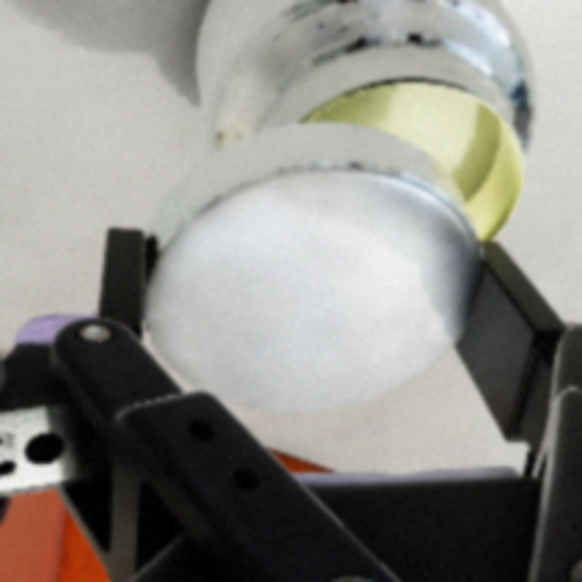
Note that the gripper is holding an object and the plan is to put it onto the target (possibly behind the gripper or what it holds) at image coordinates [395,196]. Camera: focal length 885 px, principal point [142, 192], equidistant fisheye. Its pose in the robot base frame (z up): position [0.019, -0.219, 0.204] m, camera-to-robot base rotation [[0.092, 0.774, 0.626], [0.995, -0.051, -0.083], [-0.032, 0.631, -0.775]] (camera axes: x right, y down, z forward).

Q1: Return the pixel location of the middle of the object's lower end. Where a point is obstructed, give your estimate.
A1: [308, 260]
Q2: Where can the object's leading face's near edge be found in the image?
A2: [271, 127]
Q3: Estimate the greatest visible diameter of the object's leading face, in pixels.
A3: 330 px
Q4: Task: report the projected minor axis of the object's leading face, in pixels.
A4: 245 px
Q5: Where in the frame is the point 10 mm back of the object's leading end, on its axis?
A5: [315, 297]
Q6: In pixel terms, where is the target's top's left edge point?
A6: [262, 226]
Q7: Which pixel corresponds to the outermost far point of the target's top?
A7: [411, 289]
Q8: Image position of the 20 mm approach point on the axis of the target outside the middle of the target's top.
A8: [414, 261]
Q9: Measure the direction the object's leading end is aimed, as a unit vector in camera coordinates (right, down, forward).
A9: [0.02, -0.61, 0.79]
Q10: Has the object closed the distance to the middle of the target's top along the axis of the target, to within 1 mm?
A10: no
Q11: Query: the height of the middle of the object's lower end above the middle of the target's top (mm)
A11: 18.9 mm
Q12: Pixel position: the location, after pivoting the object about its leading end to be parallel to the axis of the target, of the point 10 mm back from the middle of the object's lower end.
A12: [314, 298]
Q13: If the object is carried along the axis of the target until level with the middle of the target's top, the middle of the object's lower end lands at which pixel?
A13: [298, 198]
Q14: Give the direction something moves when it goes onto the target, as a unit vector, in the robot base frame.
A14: [0.00, 0.00, -1.00]
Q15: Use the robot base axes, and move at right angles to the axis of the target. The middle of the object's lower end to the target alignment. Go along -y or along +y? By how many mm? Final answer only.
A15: +y, 20.7 mm
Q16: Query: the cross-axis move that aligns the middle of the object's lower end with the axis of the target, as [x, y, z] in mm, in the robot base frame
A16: [0.9, 20.7, 0.0]
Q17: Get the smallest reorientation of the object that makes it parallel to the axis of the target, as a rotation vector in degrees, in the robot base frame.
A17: [1, 1, 0]
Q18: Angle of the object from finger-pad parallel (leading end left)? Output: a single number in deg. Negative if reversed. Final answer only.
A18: 1
